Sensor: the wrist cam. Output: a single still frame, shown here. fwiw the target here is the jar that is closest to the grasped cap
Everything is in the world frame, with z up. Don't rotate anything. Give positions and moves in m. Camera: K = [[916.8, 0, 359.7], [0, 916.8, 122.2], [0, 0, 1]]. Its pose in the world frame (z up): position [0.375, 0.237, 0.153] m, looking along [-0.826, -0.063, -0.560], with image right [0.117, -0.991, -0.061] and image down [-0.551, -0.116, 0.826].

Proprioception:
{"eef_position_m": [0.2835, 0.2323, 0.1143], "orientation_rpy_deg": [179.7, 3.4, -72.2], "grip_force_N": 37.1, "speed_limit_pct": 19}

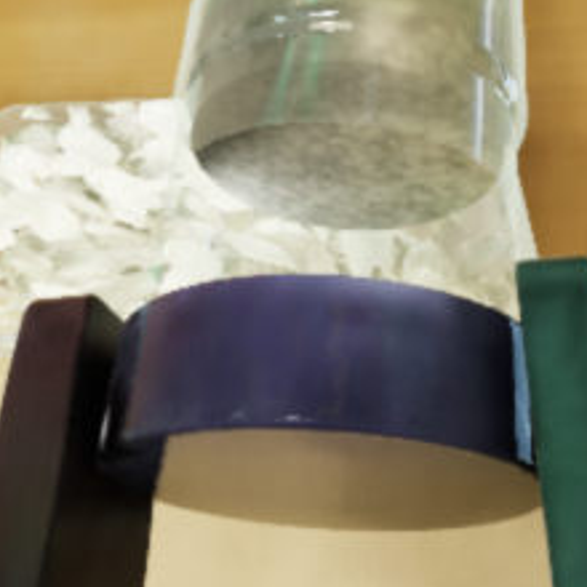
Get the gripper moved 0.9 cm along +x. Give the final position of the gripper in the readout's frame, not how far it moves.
[0.2925, 0.2323, 0.1143]
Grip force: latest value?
37.1 N
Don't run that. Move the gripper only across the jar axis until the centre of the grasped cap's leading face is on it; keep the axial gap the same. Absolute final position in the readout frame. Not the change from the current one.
[0.2865, 0.2330, 0.1143]
